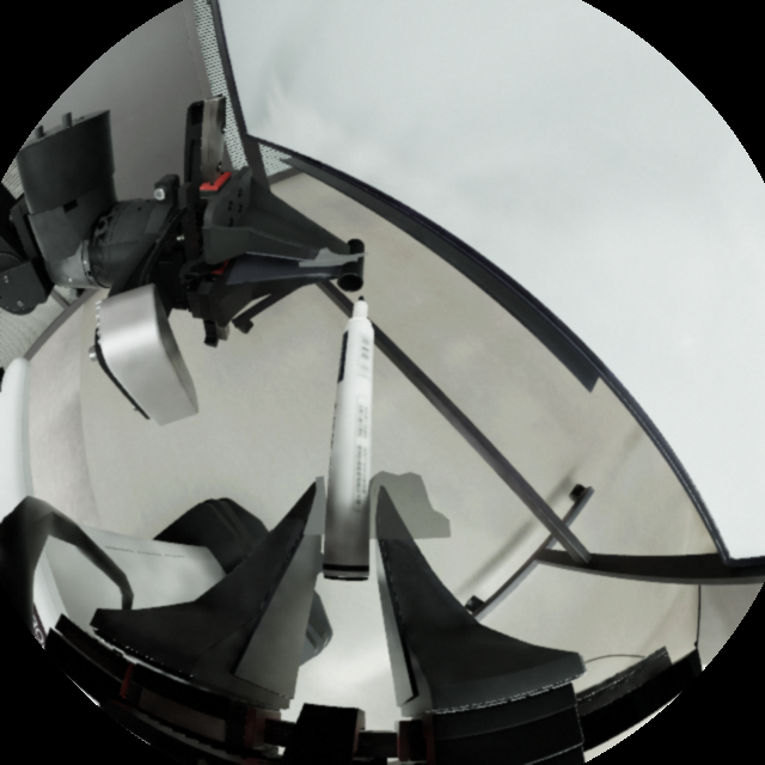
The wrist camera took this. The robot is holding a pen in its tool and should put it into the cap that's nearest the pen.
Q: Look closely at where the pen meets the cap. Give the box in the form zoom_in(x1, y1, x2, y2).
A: zoom_in(300, 230, 420, 350)
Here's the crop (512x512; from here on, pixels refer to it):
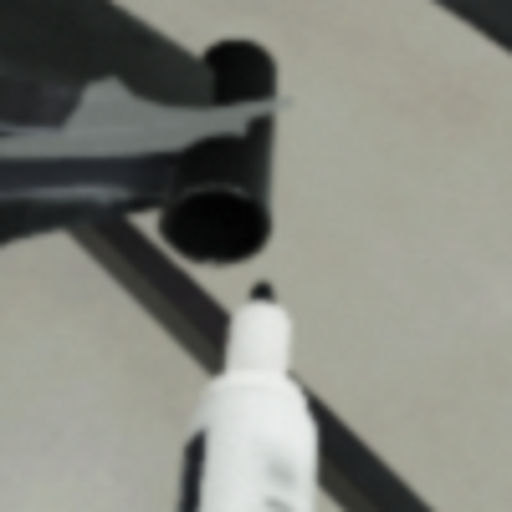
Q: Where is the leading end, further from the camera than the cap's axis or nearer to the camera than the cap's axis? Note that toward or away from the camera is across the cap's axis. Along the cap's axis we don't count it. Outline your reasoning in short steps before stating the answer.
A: Leading end at [263, 283], cap at [215, 227]
Gap along the axis ≈ 2.8 mm
Pushed straight in, it lands at [264, 269]
Its miss has a component of 37.2 px further from the camera
Scale that way ≈ 5.6 px/mm
Offset = 37.2 / 5.6 = 6.6 mm
Answer: further
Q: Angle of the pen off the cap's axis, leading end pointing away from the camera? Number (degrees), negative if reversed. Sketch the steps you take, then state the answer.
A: Leading end at [263, 283]
30 mm back along its center line: [249, 451]
If it were straight, that would be at [249, 463]
The difference has a component of 11.7 px nearer to the camera
At about 5.34 px/mm, that's 11.7 / 5.34 = 2.2 mm
Its tail end leans asin(2.2 / 30) = 4° that way, so its leading end points further from the camera
Answer: 4
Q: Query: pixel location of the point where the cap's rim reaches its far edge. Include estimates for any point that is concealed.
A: [212, 260]
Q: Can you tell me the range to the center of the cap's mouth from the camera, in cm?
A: 16.4 cm
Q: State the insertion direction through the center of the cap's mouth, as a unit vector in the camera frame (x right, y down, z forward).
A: [0.01, -0.87, 0.49]
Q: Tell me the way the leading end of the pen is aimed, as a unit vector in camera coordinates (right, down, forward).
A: [0.00, -0.83, 0.55]
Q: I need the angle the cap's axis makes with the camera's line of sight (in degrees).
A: 42
